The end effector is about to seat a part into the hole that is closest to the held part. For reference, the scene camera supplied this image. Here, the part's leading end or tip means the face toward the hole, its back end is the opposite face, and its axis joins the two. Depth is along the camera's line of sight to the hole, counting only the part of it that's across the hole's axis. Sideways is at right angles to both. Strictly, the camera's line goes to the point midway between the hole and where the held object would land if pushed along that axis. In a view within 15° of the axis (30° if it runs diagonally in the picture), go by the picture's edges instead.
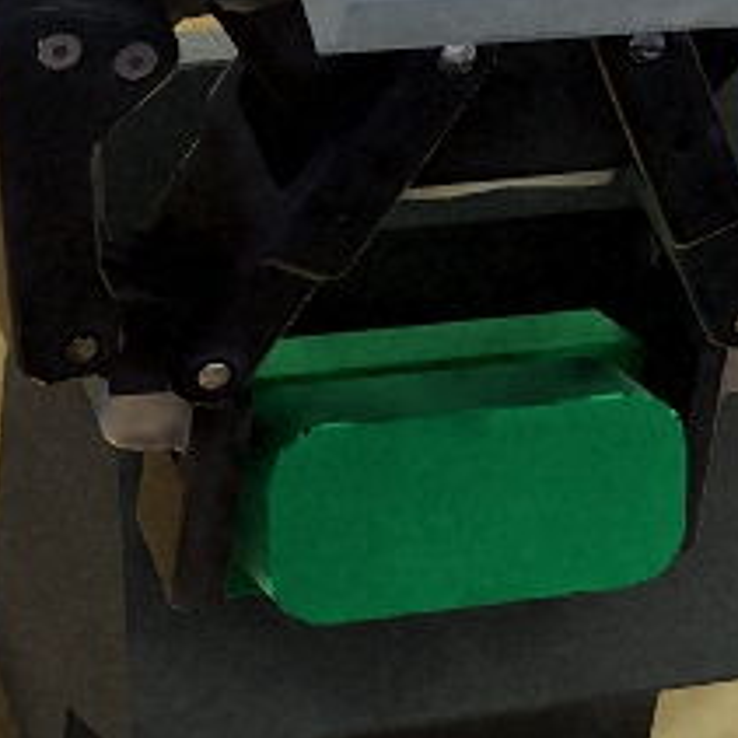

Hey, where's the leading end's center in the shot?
(392, 432)
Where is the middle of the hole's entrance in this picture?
(434, 347)
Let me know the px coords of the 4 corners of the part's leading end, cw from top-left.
(174, 348), (598, 308), (598, 511), (179, 560)
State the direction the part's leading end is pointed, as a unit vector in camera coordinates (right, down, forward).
[-0.44, -0.22, 0.87]
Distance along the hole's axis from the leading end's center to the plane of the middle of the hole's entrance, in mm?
4 mm
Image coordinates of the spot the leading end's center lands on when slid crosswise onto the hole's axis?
(444, 351)
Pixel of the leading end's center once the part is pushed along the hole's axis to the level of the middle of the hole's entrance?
(383, 427)
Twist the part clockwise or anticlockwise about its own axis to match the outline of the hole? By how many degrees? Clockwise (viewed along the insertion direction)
0 deg
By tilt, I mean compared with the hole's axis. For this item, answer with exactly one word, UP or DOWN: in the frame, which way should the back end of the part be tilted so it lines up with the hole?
UP
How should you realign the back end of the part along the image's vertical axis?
Tilt it up
